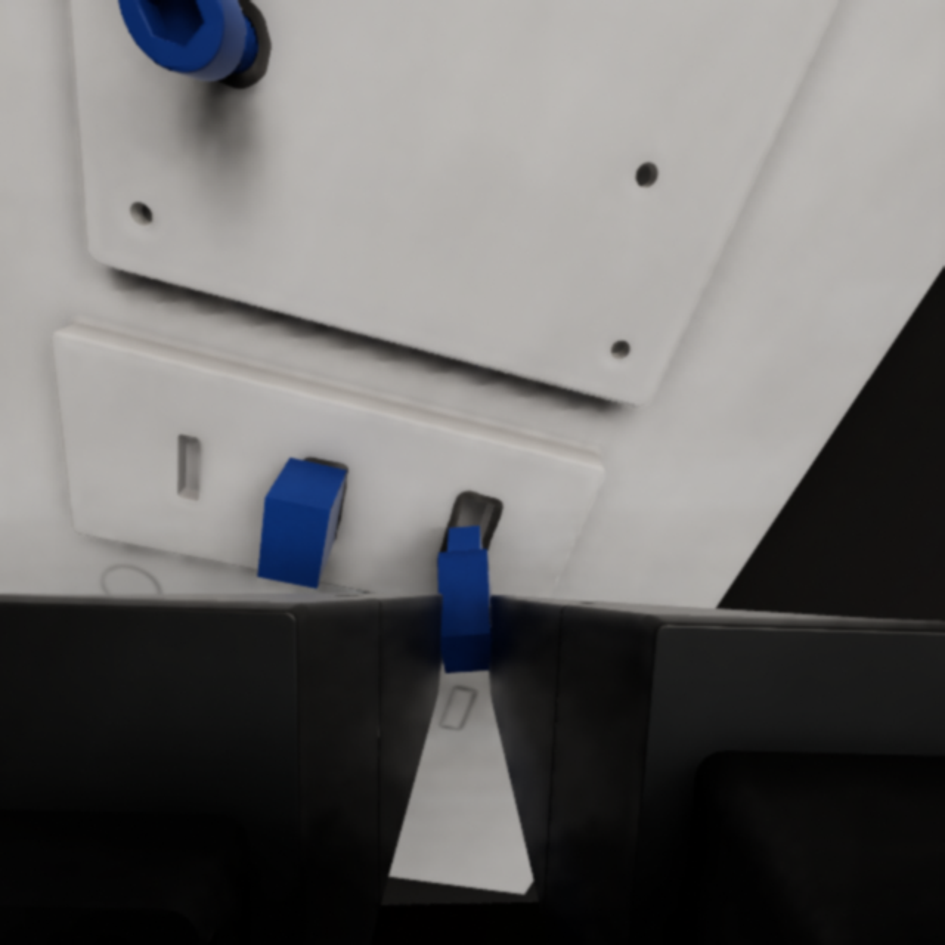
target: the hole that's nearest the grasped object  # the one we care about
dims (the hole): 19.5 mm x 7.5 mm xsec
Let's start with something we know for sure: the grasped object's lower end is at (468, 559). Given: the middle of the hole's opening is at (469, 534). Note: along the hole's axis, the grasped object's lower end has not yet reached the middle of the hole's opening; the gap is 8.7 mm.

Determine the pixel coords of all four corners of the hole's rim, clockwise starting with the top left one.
(464, 497), (496, 505), (473, 568), (444, 562)
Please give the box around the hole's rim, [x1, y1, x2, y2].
[444, 497, 496, 568]
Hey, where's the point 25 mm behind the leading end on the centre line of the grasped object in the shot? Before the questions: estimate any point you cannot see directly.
(467, 647)
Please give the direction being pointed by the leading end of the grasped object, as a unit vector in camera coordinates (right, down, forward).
[0.00, -0.51, 0.86]
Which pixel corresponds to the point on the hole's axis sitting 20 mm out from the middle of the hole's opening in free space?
(469, 592)
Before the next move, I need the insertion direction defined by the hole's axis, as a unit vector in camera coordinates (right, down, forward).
[0.00, -0.49, 0.87]
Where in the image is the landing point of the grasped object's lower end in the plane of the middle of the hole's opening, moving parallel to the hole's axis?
(468, 536)
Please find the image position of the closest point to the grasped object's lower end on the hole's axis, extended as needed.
(469, 557)
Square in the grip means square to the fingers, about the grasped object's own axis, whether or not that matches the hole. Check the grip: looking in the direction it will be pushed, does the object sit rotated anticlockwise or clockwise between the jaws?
It sits rotated anticlockwise between the jaws.
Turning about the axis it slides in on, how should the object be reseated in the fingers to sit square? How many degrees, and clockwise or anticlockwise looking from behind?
8 degrees clockwise
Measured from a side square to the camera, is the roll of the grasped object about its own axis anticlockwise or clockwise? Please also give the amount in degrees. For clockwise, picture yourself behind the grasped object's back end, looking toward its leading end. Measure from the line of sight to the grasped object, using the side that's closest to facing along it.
anticlockwise, 7 degrees
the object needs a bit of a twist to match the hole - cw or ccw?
cw
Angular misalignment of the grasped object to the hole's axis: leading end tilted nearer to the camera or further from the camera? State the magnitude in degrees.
nearer, 1 degree
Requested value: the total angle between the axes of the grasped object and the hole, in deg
1 degree
